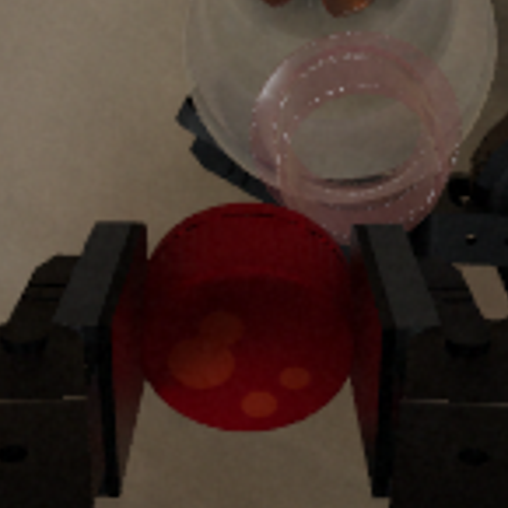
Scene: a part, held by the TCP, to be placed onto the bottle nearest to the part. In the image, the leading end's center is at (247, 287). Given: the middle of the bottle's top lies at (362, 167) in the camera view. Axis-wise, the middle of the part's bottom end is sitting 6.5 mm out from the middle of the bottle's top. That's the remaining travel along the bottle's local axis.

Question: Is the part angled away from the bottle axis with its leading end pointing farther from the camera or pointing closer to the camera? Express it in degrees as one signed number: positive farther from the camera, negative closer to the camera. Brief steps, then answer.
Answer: If it were straight, the part would be seen about 25° from end-on
It's seen about 37° from end-on
Its rear end leans 37 - 25 = 12° farther from the camera, so its leading end points closer to the camera
Answer: -12
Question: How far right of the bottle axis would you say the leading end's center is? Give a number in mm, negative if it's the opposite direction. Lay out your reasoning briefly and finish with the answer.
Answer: Leading end at (247, 287), bottle at (362, 167)
Gap along the axis ≈ 6.5 mm
Pushed straight on, it lands at (248, 268)
Its miss has a component of 122.3 px left
Scale that way ≈ 6.91 px/mm
Offset = 122.3 / 6.91 = 17.7 mm
Answer: -17.7
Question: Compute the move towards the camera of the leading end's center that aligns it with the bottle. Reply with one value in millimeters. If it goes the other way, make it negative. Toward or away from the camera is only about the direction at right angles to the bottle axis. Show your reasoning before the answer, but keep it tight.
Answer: Leading end at (247, 287), bottle at (362, 167)
Gap along the axis ≈ 6.5 mm
Pushed straight on, it lands at (248, 268)
Its miss has a component of 91.3 px farther from the camera
Scale that way ≈ 6.39 px/mm
Offset = 91.3 / 6.39 = 14.3 mm
Answer: 14.3
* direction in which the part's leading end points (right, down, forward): [-0.04, -0.47, 0.88]
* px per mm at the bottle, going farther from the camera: 6.6
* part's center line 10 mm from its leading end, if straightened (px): (246, 319)
